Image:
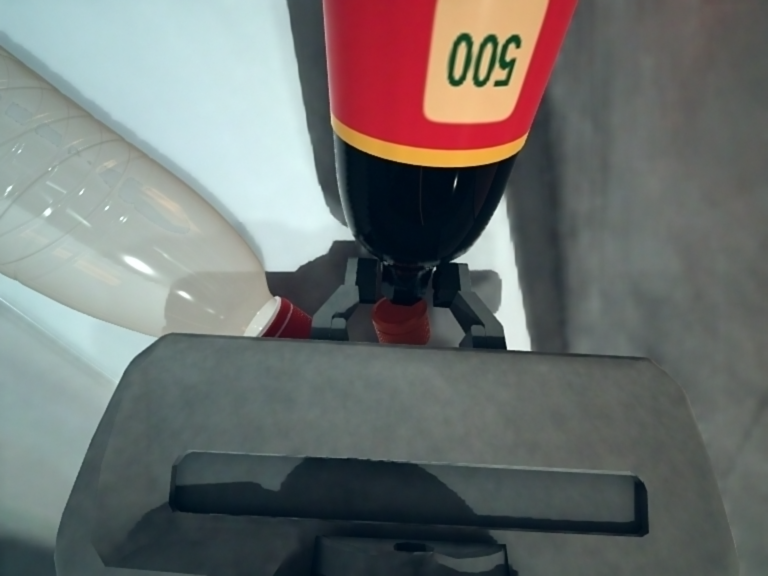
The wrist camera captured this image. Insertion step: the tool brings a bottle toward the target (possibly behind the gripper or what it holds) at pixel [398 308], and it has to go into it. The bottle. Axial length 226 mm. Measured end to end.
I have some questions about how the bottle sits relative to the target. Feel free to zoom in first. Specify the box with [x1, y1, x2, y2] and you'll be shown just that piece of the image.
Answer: [250, 140, 470, 360]
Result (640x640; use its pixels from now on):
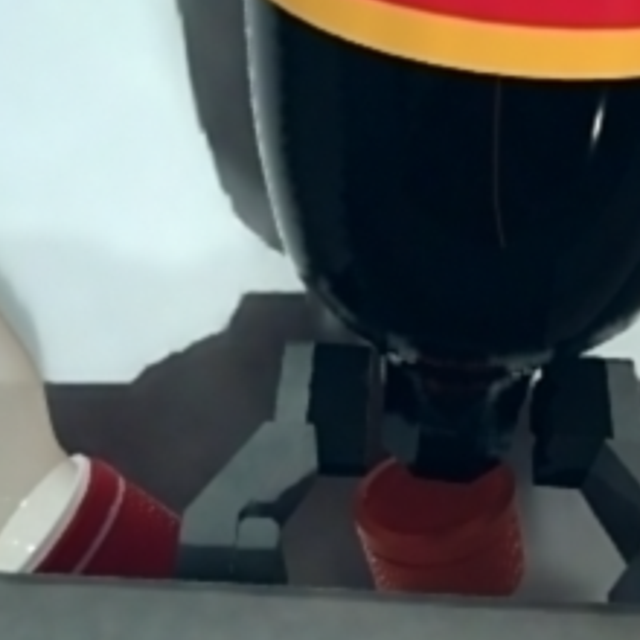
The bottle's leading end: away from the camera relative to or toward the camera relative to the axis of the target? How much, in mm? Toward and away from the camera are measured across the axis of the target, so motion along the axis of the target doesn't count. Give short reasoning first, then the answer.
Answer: Leading end at [446, 433], target at [432, 489]
Gap along the axis ≈ 6.2 mm
Pushed straight in, it lands at [452, 459]
Its miss has a component of 24.8 px away from the camera
Scale that way ≈ 3.12 px/mm
Offset = 24.8 / 3.12 = 7.9 mm
Final answer: Away, 7.9 mm
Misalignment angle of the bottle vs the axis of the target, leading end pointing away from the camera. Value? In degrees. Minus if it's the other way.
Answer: +16
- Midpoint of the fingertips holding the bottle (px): [454, 362]
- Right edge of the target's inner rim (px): [501, 474]
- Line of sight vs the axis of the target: 54°
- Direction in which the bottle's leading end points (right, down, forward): [-0.05, 0.67, 0.74]
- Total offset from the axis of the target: 9.2 mm
